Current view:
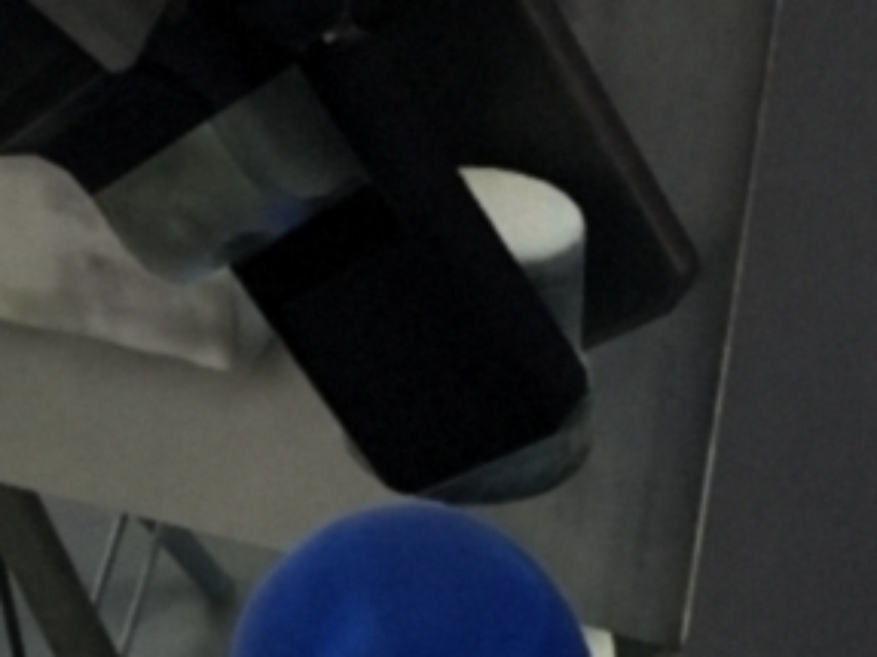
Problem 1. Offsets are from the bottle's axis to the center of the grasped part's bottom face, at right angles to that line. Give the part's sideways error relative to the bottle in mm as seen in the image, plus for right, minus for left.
+4 mm
